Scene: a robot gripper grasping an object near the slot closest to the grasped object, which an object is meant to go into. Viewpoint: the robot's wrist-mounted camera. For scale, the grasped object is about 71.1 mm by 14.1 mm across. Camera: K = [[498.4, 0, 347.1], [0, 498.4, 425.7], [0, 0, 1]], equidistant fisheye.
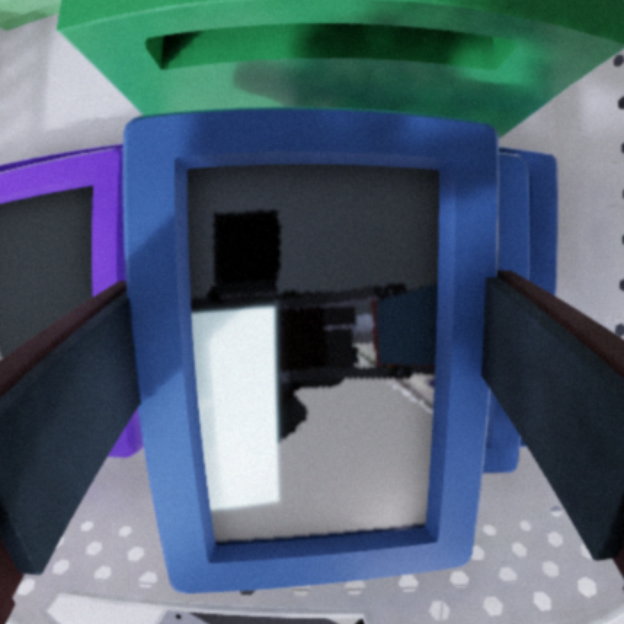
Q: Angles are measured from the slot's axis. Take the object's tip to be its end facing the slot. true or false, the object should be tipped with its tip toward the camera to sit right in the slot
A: false
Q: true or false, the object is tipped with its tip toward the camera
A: true
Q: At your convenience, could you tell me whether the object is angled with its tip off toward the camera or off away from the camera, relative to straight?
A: Toward
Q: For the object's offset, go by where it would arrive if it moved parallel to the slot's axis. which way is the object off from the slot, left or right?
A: left
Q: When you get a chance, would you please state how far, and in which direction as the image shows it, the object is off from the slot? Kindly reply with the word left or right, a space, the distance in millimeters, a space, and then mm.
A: left 3.3 mm
